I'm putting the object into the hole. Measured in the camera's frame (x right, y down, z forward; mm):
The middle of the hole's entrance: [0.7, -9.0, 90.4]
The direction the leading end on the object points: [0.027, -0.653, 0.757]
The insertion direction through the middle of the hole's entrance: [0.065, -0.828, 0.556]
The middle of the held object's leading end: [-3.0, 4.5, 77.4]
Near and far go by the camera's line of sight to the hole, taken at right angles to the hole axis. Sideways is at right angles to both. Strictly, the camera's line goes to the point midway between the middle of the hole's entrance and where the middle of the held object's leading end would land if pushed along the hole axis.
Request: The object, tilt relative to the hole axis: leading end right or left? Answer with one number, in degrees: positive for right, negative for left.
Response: -1
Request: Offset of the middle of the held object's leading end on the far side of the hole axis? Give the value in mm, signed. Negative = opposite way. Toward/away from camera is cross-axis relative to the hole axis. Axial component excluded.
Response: -3.2
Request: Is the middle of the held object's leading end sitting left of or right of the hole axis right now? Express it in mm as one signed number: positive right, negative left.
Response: -2.7
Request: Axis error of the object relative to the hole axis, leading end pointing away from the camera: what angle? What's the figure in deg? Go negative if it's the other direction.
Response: +15
